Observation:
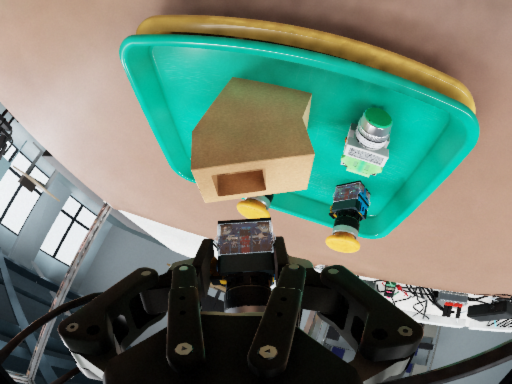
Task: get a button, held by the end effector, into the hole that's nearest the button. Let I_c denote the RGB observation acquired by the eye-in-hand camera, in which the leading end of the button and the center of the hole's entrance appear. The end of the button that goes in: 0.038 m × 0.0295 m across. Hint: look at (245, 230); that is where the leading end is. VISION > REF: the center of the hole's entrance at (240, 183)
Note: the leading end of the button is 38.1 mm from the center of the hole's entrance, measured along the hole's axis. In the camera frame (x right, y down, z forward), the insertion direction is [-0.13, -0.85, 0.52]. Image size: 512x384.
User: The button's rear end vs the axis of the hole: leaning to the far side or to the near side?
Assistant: near side

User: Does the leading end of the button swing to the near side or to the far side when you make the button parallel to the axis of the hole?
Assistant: near side

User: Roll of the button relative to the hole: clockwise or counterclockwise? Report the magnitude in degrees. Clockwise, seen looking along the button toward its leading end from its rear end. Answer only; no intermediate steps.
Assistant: clockwise, 1°

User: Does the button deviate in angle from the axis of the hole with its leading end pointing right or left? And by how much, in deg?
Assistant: right, 4°

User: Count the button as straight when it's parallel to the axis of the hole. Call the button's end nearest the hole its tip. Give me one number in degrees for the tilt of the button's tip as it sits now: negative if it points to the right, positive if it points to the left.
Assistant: -4°

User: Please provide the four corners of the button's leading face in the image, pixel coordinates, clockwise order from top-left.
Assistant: (217, 220), (270, 217), (270, 238), (224, 241)

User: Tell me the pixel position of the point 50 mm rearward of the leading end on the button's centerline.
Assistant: (249, 300)

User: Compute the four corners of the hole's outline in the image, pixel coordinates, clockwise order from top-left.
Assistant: (211, 175), (265, 168), (265, 190), (218, 196)

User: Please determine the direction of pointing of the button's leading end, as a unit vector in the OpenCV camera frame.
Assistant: [-0.06, -0.77, 0.64]

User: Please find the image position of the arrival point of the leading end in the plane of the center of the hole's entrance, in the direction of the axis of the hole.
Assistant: (240, 184)

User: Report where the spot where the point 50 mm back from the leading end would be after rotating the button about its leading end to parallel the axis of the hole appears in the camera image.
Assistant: (254, 302)
